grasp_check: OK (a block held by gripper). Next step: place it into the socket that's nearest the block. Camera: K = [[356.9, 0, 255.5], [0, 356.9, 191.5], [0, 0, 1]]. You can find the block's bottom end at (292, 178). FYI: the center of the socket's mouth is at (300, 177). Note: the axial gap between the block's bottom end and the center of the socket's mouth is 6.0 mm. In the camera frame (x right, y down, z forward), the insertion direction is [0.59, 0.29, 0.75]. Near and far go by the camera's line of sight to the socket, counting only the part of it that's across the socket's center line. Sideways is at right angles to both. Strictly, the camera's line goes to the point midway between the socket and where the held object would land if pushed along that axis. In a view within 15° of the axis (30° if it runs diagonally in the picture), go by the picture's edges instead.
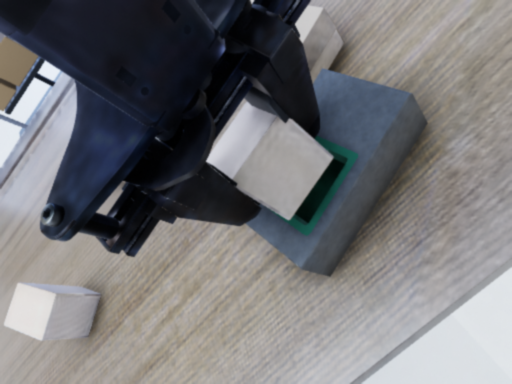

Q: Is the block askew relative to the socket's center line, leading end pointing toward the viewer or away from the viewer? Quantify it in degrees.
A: Toward, 18 degrees
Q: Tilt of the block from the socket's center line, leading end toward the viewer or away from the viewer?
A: Toward
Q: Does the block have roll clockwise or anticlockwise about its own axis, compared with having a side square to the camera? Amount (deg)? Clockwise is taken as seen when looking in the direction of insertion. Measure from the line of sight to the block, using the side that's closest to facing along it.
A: Anticlockwise, 6 degrees
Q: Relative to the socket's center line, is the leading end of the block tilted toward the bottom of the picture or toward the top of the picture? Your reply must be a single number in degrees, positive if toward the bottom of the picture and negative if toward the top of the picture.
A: +5
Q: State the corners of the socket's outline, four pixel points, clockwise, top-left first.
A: (295, 133), (348, 158), (306, 226), (258, 193)
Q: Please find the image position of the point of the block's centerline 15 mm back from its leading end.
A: (267, 159)
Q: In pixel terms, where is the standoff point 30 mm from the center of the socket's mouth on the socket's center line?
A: (259, 150)
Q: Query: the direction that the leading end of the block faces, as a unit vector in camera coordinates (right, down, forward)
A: [0.70, 0.48, 0.53]
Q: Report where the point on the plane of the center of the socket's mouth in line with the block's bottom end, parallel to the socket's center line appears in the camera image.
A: (299, 183)
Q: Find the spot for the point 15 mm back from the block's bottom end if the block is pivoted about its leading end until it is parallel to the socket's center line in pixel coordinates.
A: (271, 166)
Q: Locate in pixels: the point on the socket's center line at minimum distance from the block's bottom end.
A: (293, 172)
